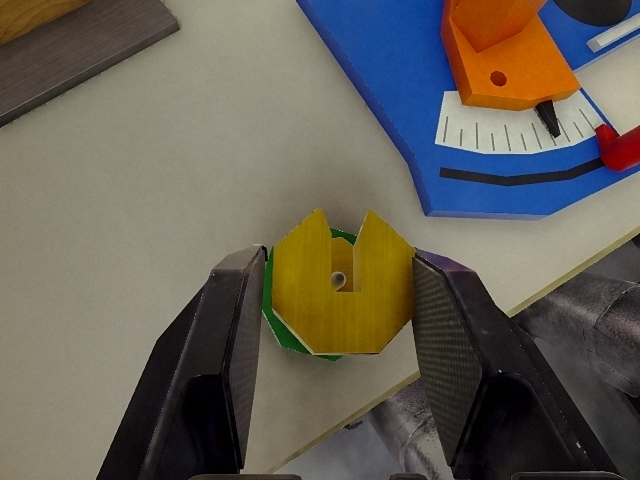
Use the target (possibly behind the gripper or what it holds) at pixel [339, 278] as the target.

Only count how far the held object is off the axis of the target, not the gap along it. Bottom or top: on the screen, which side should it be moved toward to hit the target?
top
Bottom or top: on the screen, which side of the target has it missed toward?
bottom
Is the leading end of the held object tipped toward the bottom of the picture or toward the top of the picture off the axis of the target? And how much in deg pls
4 deg down
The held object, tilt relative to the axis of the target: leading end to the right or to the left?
right
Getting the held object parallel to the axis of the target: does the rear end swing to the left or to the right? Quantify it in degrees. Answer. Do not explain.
4 deg right
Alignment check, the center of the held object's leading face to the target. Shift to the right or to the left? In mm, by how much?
3.6 mm right
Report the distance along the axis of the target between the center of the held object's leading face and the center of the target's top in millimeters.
Can't tell exactly when looking along the axis: roughly 15 to 29 mm. A look from the side would help.
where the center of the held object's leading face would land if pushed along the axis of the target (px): [328, 295]
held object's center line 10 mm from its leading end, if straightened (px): [347, 282]
